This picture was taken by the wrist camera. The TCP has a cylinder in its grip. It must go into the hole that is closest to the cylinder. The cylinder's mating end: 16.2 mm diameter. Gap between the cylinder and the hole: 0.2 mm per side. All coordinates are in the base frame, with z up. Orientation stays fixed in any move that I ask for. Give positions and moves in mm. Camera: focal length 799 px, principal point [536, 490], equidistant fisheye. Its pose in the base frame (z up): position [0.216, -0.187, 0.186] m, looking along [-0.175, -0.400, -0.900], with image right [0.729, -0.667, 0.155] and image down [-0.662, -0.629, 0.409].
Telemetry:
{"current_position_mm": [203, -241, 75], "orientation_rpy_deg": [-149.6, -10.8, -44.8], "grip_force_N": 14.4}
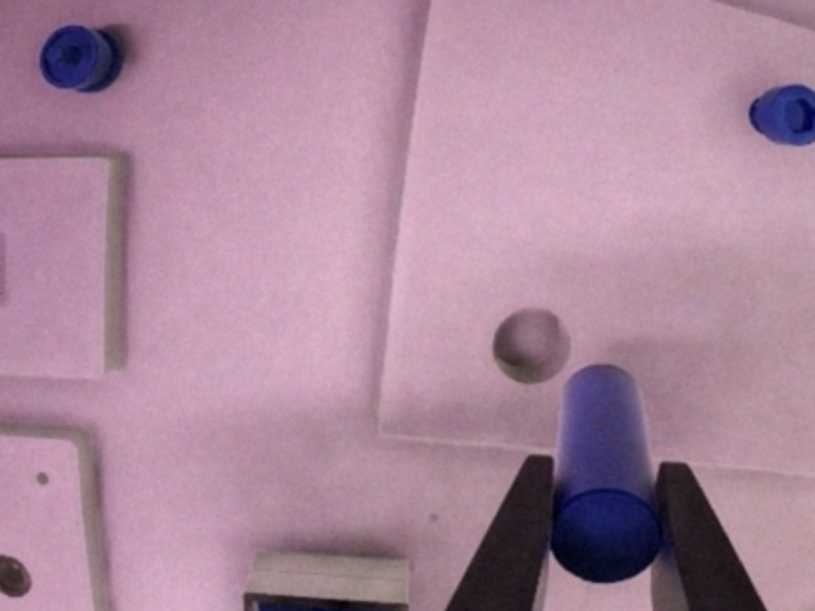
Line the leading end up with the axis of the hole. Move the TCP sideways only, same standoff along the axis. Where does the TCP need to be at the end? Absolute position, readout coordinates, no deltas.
[199, -229, 75]
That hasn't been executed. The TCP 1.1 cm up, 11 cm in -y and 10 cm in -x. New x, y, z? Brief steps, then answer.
Now at [203, -241, 75]
Move by [-100, -110, 11]
x: 203 - 100 = 103
y: -241 - 110 = -351
z: 75 + 11 = 86
So: [103, -351, 86]
